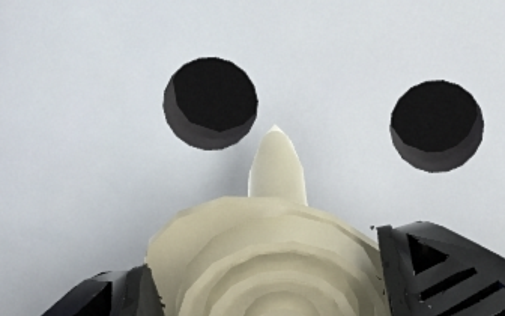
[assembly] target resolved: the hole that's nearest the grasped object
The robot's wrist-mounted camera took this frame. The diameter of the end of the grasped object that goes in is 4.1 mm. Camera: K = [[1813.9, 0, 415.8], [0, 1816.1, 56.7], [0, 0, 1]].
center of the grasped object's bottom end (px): (274,123)
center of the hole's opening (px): (210,103)
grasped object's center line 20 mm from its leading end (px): (278,223)
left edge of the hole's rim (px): (162,104)
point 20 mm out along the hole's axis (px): (194,139)
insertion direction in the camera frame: [-0.03, -0.15, 0.99]
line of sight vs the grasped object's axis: 26 degrees
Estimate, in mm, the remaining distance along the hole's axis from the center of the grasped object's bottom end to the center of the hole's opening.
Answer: Hard to tell from nearly end-on: about 0 to 21 mm. A side view would help.
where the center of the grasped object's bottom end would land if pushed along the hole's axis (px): (281,94)
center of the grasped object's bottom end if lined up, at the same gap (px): (196,134)
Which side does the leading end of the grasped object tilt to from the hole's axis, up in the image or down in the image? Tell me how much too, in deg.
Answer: up, 15 degrees
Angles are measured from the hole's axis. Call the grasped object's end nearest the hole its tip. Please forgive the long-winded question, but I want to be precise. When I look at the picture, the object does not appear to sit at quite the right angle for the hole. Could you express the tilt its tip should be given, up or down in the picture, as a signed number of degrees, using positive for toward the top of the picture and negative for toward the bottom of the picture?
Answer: -15°
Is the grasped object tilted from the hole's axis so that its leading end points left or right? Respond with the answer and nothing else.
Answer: left
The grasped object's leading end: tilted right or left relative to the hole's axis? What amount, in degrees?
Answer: left, 3 degrees
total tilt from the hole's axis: 16 degrees
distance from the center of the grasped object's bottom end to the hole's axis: 7.7 mm
